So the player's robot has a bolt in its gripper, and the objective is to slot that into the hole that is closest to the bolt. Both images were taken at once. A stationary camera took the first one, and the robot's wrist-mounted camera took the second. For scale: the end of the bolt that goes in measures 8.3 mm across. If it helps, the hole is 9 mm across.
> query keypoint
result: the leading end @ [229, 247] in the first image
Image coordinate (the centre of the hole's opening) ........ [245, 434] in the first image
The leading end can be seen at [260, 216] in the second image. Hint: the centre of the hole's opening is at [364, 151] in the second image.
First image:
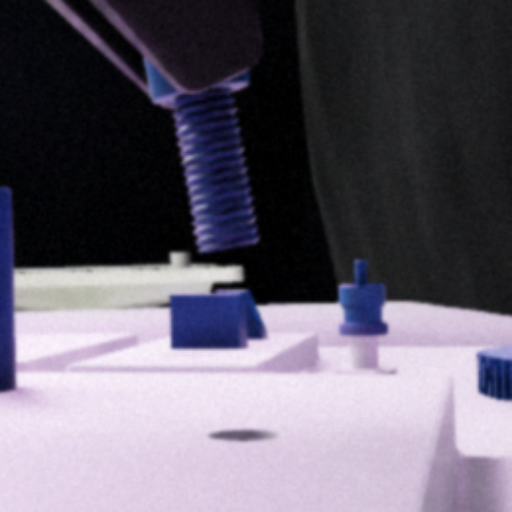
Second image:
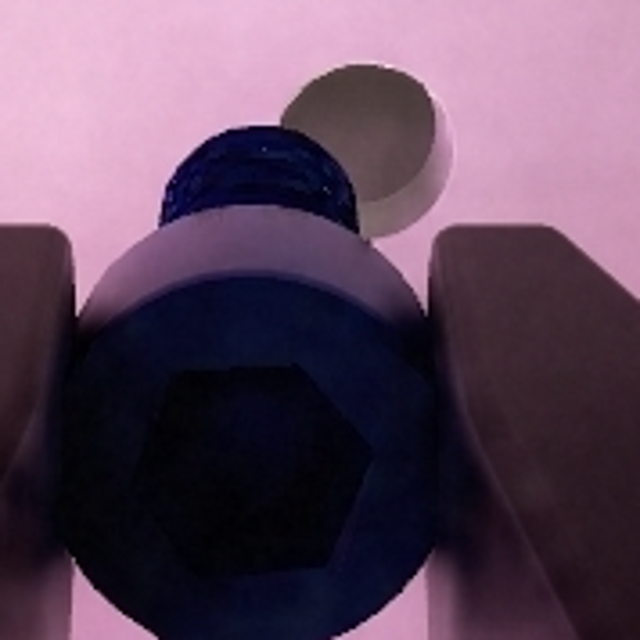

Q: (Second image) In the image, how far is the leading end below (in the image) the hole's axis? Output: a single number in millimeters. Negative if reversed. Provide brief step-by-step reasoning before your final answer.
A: Leading end at [260, 216], hole at [364, 151]
Gap along the axis ≈ 23.5 mm
Pushed straight in, it lands at [266, 155]
Its miss has a component of 4.0 px toward the bottom of the picture
Scale that way ≈ 19.29 px/mm
Offset = 4.0 / 19.29 = 0.2 mm
So: +0.2

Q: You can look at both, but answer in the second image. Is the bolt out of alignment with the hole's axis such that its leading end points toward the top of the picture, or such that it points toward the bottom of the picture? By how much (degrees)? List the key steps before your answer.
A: Leading end at [260, 216]
20 mm back along its center line: [248, 374]
If it were straight, that would be at [251, 293]
The difference has a component of 81.6 px toward the bottom of the picture
At about 28.83 px/mm, that's 81.6 / 28.83 = 2.8 mm
Its tail end leans asin(2.8 / 20) = 8° that way, so its leading end points toward the top of the picture
So: 8° up
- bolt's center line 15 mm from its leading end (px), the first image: [209, 133]
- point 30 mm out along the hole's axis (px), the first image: [237, 195]
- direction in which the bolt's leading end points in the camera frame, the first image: [0.17, 0.99, -0.02]
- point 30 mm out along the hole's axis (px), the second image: [383, 232]
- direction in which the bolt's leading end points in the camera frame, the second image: [-0.04, -0.22, 0.97]
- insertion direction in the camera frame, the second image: [-0.05, -0.08, 1.00]
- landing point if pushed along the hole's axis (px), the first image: [235, 428]

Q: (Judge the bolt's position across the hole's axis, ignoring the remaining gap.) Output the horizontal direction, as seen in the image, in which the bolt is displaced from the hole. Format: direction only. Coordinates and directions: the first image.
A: left

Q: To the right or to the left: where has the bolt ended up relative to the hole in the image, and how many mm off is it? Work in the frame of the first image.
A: To the left, 1.2 mm

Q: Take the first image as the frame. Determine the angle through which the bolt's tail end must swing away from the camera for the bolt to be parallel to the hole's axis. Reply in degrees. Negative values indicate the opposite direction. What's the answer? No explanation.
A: +1

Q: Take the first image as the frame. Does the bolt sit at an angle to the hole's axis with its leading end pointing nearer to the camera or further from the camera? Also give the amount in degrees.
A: 1° further
